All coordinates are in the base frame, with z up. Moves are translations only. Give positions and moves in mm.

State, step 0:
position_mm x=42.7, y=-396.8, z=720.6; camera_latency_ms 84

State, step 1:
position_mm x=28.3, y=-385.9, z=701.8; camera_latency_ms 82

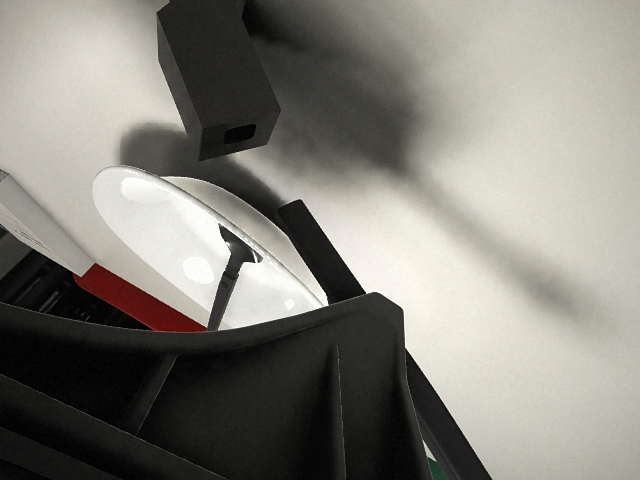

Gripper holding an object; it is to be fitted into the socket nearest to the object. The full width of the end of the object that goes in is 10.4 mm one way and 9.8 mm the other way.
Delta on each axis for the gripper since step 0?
x=-14.4, y=10.9, z=-18.8
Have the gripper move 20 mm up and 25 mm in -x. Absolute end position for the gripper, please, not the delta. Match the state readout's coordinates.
x=3.3, y=-385.9, z=721.8
